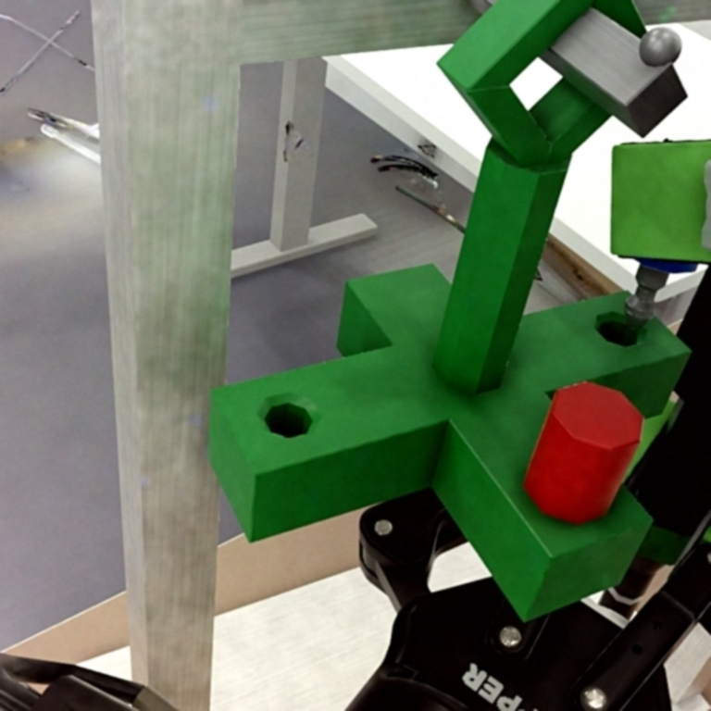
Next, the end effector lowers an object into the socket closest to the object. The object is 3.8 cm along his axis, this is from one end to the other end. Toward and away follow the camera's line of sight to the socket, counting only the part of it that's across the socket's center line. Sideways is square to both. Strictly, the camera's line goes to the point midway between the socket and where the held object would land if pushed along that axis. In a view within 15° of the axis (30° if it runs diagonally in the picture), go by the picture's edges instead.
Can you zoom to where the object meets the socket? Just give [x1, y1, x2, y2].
[541, 250, 711, 420]
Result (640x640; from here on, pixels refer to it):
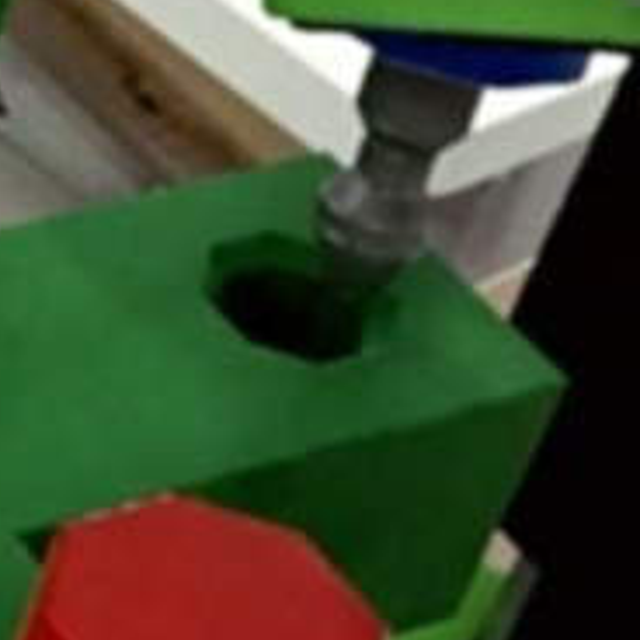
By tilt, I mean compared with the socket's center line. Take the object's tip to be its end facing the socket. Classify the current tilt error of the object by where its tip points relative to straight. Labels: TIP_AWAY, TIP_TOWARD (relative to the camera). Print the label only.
TIP_TOWARD
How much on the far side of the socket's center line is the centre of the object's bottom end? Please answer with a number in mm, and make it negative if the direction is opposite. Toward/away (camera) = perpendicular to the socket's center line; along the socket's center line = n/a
-1
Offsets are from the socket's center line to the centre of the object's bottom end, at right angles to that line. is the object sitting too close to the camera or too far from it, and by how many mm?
too close to the camera, 1 mm
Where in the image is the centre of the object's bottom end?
(348, 287)
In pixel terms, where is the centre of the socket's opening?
(299, 297)
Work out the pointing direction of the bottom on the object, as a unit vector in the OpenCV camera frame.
[-0.19, 0.86, 0.47]
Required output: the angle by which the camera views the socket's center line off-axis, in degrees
54°
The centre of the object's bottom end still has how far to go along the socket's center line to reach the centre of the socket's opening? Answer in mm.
3 mm
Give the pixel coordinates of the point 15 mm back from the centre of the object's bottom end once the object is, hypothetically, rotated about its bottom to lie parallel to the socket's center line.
(429, 91)
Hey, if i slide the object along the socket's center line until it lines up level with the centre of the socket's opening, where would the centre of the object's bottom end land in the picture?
(334, 320)
